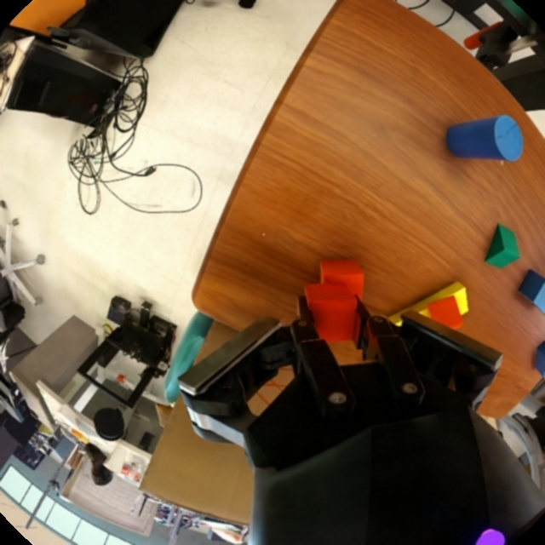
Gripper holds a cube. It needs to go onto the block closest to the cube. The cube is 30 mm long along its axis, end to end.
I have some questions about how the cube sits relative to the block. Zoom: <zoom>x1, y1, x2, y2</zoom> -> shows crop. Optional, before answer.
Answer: <zoom>240, 220, 390, 370</zoom>
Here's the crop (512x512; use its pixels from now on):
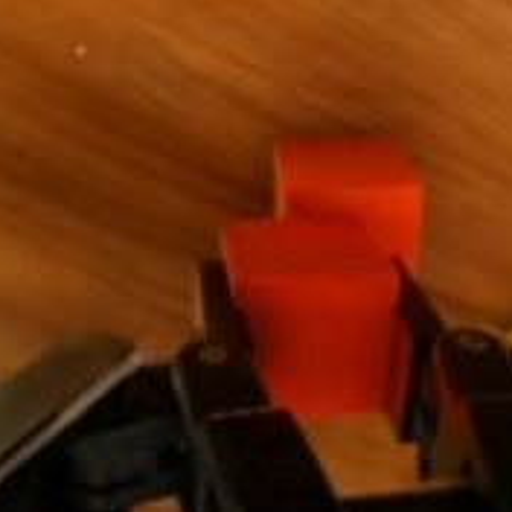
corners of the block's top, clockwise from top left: [286, 189], [424, 184], [413, 309], [284, 314]
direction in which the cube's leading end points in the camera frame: [0.04, -0.30, 0.95]
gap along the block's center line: 3 mm
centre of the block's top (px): [353, 252]
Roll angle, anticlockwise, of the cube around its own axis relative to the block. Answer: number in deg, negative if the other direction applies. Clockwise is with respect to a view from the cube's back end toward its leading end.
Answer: -1
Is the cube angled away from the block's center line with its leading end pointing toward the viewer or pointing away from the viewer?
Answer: away
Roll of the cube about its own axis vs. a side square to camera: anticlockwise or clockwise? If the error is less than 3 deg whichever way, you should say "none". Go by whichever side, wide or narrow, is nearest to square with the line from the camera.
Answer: clockwise
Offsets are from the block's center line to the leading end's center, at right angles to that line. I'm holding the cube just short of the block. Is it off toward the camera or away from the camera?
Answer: It's off away from the camera.
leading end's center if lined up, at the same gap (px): [355, 259]
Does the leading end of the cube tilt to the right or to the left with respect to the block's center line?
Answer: left
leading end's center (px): [291, 281]
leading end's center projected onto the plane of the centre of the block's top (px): [290, 274]
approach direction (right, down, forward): [0.10, -0.40, 0.91]
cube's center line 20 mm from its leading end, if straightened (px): [300, 334]
